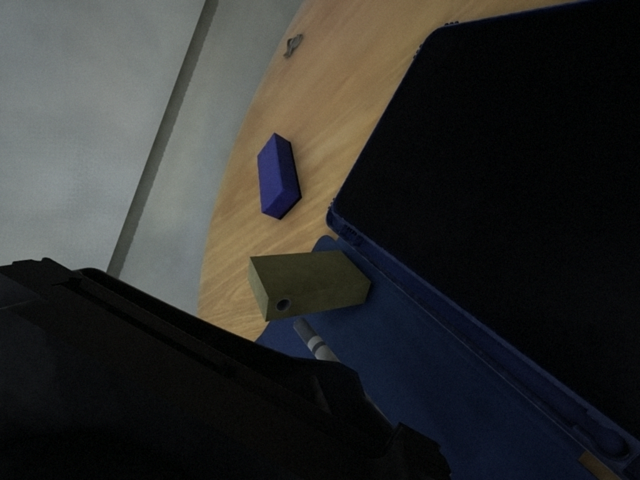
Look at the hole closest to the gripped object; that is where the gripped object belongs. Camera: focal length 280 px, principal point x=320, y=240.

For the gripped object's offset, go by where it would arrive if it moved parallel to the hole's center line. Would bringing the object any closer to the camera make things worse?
No
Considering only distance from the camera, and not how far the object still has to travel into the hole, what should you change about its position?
Move it closer to the camera
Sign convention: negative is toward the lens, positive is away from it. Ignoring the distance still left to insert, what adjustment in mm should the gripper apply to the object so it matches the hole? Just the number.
-6
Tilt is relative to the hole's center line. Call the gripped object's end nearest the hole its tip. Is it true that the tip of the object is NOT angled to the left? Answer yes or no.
no
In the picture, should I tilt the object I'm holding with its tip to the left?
No
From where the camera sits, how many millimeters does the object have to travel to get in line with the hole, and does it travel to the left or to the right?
4 mm, to the left
